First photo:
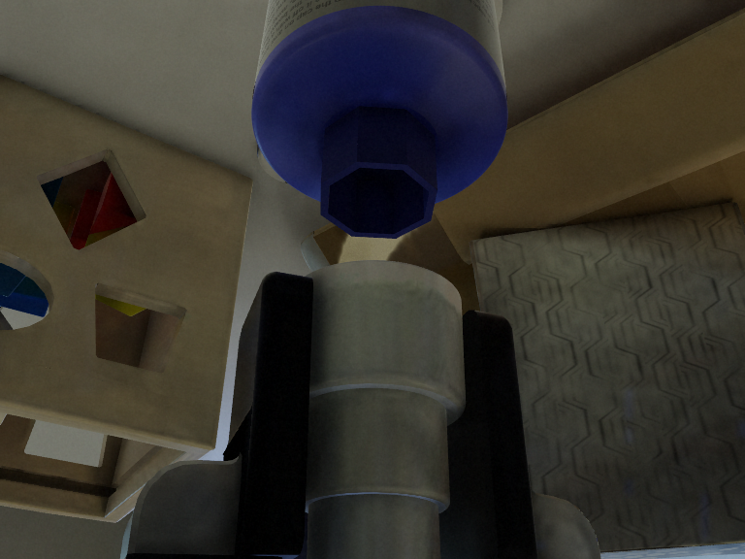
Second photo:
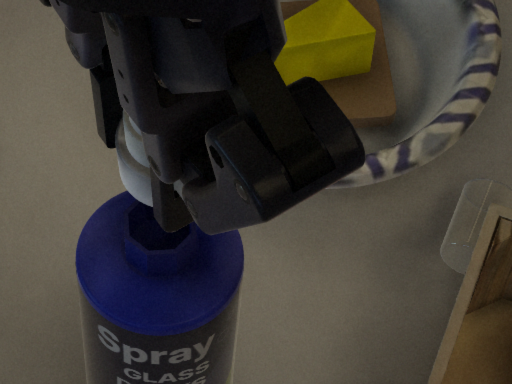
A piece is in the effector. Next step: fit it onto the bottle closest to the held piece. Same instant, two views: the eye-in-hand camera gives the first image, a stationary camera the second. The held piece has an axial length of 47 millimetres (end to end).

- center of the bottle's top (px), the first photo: (377, 203)
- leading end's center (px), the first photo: (373, 303)
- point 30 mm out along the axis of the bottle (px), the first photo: (374, 349)
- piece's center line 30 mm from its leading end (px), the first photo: (371, 499)
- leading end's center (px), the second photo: (168, 165)
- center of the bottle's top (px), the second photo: (159, 222)
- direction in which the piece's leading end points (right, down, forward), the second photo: [0.00, 0.45, 0.89]
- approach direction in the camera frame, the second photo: [-0.03, 0.51, 0.86]
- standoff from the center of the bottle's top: 24.7 mm
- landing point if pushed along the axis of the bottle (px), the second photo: (169, 209)
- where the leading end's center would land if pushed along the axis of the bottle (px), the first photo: (375, 184)
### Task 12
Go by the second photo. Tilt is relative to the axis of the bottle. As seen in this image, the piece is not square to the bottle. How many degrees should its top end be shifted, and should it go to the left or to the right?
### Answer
2 degrees, to the right
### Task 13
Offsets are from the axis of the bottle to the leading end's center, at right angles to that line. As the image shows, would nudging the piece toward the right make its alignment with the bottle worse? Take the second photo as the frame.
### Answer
Yes
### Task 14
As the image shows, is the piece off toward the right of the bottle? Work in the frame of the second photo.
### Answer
Yes
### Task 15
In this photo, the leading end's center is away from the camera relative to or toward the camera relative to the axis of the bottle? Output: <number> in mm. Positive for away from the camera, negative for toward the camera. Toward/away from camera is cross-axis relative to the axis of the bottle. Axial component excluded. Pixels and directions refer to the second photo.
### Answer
+4.1
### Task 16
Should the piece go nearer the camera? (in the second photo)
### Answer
Yes
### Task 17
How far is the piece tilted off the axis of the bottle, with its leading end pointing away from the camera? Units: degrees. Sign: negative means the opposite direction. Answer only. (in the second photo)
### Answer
+4
